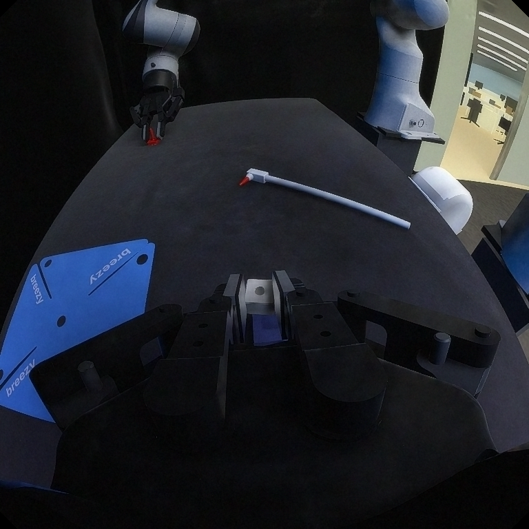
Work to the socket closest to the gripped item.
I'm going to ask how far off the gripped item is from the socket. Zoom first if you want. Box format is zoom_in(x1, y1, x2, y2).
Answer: zoom_in(200, 280, 300, 380)
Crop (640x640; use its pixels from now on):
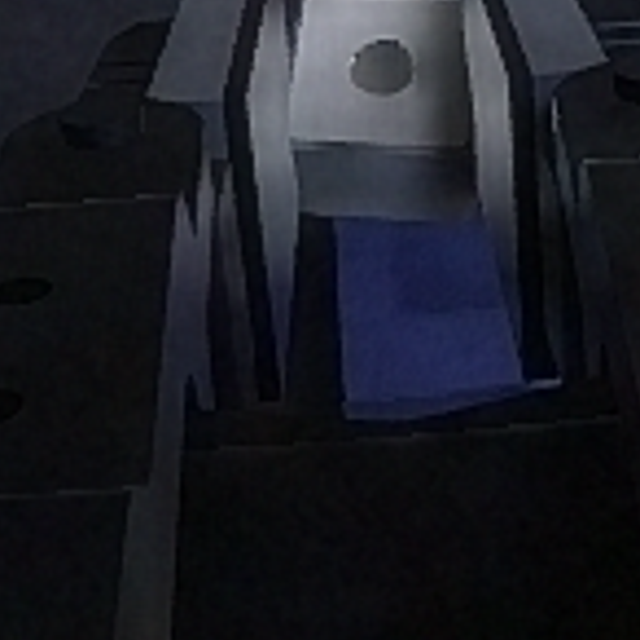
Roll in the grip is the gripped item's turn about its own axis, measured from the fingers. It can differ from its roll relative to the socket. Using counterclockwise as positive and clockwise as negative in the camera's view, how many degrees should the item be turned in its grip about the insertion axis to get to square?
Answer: +9°
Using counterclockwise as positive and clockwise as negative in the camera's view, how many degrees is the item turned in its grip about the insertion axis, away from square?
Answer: -9°
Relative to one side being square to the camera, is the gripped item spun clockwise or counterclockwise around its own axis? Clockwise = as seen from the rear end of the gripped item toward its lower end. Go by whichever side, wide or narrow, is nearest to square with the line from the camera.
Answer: Clockwise
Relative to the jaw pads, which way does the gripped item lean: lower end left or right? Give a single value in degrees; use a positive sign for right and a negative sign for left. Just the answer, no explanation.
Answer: +1
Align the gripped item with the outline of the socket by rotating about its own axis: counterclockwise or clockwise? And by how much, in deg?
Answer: Counterclockwise, 9°
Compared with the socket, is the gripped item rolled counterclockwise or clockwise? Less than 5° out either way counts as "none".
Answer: Clockwise
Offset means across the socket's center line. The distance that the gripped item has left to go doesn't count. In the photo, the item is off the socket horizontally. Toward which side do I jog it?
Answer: The right side
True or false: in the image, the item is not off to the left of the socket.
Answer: False
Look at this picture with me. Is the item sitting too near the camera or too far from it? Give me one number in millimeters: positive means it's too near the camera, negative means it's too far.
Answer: +4.6 mm
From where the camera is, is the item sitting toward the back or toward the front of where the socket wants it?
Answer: front
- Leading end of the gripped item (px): x=390, y=142
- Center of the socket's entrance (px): x=470, y=236
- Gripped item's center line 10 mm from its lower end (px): x=384, y=80
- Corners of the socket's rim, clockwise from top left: x=384, y=173, x=540, y=160, x=560, y=301, x=395, y=315
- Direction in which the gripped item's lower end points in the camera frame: [0.04, 0.66, 0.75]
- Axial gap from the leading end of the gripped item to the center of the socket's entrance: 27.4 mm
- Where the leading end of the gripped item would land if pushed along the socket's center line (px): x=400, y=276
